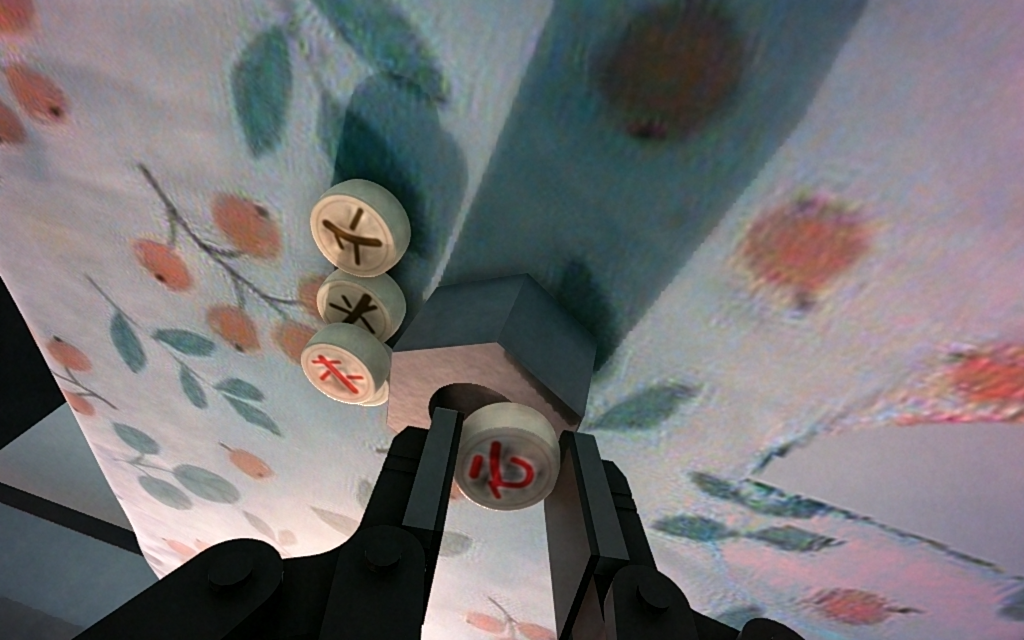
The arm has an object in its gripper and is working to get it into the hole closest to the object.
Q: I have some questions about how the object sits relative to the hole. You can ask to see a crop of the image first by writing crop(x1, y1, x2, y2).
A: crop(380, 250, 710, 580)
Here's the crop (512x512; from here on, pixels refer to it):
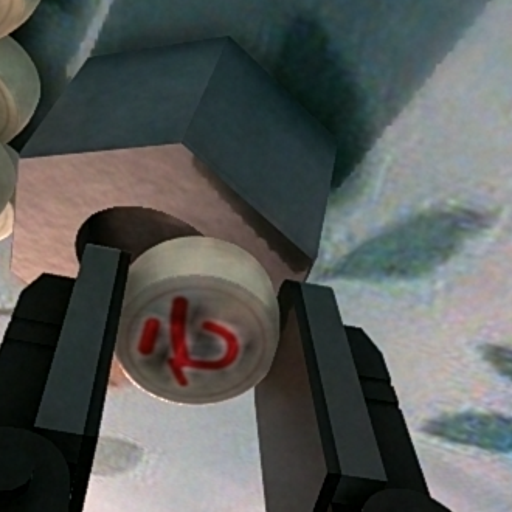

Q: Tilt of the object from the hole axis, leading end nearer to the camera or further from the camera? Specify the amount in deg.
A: further, 16°

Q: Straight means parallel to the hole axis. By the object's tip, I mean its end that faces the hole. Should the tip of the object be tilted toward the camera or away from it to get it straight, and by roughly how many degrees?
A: Toward the camera, 16°

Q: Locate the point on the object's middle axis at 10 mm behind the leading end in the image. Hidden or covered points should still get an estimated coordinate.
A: (195, 343)

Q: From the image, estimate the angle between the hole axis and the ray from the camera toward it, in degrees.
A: 51°

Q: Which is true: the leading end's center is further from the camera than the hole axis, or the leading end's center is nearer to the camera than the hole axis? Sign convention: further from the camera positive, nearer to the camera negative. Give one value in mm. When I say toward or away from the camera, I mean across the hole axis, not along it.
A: -2.4

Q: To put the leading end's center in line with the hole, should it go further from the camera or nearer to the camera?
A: further

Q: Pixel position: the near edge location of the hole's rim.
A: (167, 213)

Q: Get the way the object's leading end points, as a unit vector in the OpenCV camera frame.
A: [0.00, -0.40, 0.92]

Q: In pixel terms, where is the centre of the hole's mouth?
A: (149, 265)

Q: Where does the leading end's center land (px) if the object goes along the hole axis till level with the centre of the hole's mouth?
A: (204, 276)

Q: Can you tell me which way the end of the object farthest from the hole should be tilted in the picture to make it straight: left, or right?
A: Left

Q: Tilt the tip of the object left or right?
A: Right

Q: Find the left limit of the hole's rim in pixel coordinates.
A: (75, 237)

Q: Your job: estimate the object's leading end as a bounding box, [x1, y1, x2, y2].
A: [118, 233, 274, 361]

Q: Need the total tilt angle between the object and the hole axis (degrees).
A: 19°
